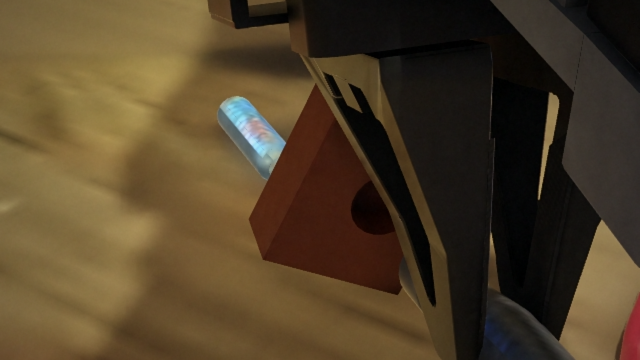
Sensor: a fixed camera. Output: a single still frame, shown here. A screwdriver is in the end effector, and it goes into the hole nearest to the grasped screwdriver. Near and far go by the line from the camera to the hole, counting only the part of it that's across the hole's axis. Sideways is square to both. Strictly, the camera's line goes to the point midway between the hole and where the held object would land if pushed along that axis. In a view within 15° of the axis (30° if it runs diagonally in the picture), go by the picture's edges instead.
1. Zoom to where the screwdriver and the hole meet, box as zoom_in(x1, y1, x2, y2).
zoom_in(280, 20, 620, 360)
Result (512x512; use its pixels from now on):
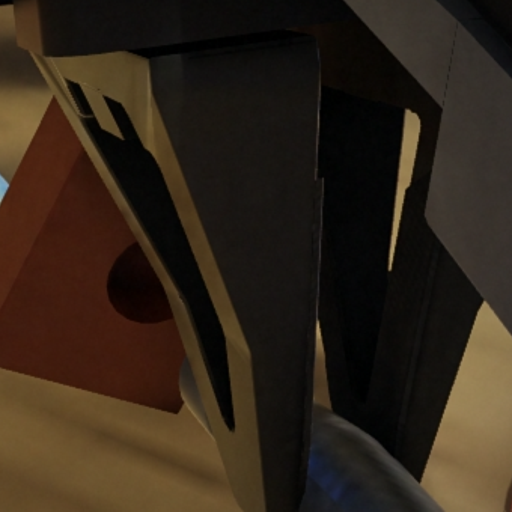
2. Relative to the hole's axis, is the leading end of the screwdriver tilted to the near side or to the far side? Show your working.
Leading end at (226, 374)
30 mm back along its center line: (303, 449)
If it were straight, that would be at (290, 486)
The difference has a component of 23.0 px to the near side
At about 4.84 px/mm, that's 23.0 / 4.84 = 4.8 mm
Its back end leans asin(4.8 / 30) = 9° that way, so its leading end points to the far side
=> Far side
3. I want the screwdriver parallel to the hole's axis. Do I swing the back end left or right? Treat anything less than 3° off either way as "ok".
Left
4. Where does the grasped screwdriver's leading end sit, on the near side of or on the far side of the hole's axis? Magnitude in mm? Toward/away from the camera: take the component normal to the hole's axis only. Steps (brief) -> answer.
Leading end at (226, 374), hole at (157, 279)
Gap along the axis ≈ 36.4 mm
Pushed straight in, it lands at (162, 263)
Its miss has a component of 11.6 px to the near side
Scale that way ≈ 4.36 px/mm
Offset = 11.6 / 4.36 = 2.7 mm
=> 2.7 mm to the near side
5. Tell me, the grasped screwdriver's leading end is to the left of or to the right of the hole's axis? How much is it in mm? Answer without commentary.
2.2 mm right
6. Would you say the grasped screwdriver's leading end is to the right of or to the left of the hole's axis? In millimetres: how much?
2.2 mm right
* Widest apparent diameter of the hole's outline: 105 px
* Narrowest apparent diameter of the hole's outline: 84 px
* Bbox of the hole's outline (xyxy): [107, 233, 207, 323]
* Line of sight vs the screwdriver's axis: 32°
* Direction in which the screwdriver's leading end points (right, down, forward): [-0.29, -0.30, 0.91]
